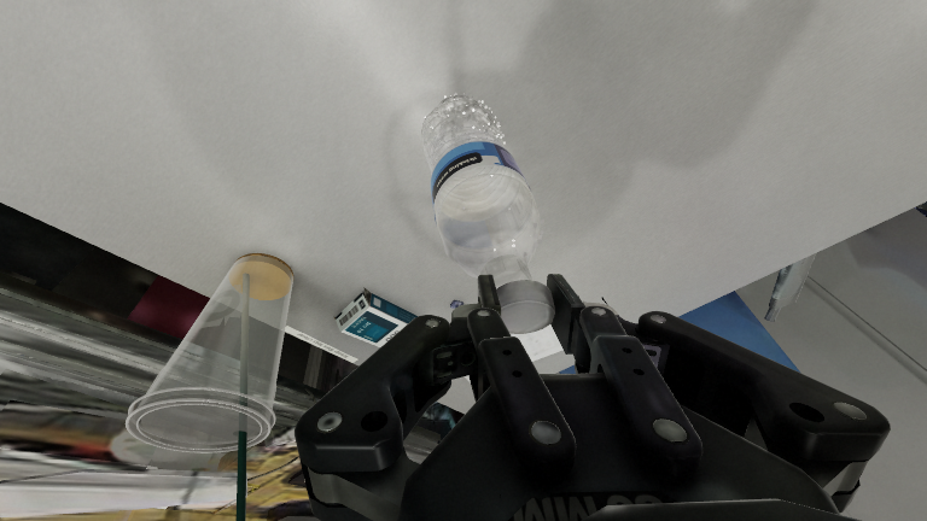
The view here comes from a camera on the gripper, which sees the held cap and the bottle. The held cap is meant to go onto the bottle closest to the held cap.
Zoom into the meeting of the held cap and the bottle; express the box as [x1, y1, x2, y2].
[460, 230, 590, 360]
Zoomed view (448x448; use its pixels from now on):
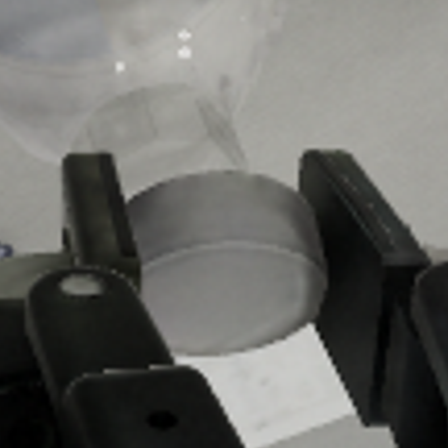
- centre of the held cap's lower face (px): (207, 231)
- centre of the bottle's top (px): (166, 189)
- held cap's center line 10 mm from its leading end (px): (217, 292)
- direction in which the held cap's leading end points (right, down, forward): [-0.02, -0.76, 0.65]
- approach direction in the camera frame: [-0.14, -0.67, 0.73]

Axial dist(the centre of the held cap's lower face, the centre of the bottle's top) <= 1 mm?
no
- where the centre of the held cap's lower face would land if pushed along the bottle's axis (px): (194, 192)

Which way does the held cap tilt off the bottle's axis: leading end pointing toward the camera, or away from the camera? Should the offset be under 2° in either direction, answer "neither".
toward

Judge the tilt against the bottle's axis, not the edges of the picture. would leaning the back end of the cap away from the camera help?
no

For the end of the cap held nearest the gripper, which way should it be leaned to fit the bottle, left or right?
right
